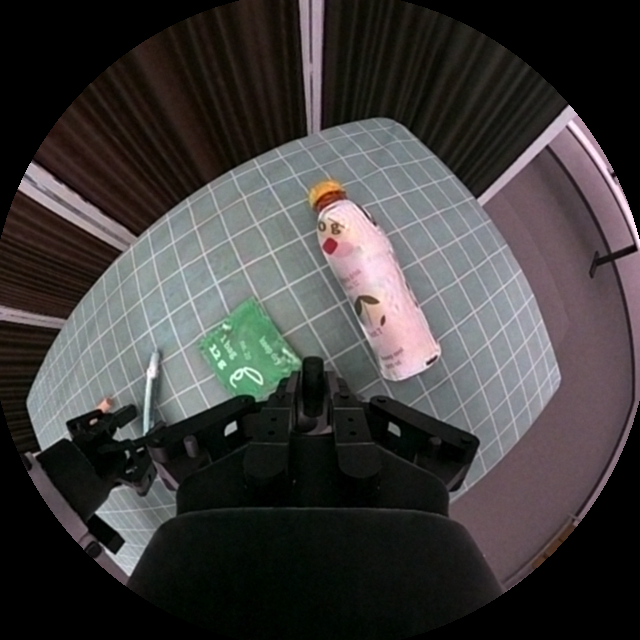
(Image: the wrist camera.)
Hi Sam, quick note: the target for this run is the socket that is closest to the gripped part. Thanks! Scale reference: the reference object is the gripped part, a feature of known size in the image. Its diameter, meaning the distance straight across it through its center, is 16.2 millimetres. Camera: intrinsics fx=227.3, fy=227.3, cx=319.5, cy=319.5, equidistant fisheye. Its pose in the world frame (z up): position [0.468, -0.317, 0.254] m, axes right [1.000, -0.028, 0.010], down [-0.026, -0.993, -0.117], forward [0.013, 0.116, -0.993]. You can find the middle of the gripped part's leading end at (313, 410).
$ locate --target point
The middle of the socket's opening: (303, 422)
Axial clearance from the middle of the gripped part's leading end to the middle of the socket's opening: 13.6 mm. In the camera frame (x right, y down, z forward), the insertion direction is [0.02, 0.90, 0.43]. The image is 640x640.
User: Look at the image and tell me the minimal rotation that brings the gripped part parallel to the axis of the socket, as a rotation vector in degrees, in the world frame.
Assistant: [9, -1, 2]

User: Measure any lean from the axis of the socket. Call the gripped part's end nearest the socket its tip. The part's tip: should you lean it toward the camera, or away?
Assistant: away

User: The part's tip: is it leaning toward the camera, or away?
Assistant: toward

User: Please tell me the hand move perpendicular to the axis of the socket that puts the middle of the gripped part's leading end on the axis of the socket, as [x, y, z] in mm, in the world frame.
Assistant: [-7.8, 0.1, -0.1]

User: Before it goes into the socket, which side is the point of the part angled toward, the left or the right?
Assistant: It's angled toward the left.
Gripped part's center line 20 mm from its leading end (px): (312, 388)
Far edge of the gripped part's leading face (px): (312, 404)
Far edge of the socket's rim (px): (302, 411)
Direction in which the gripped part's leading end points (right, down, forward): [-0.01, 0.96, 0.28]
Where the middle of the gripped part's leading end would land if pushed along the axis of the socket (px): (313, 422)
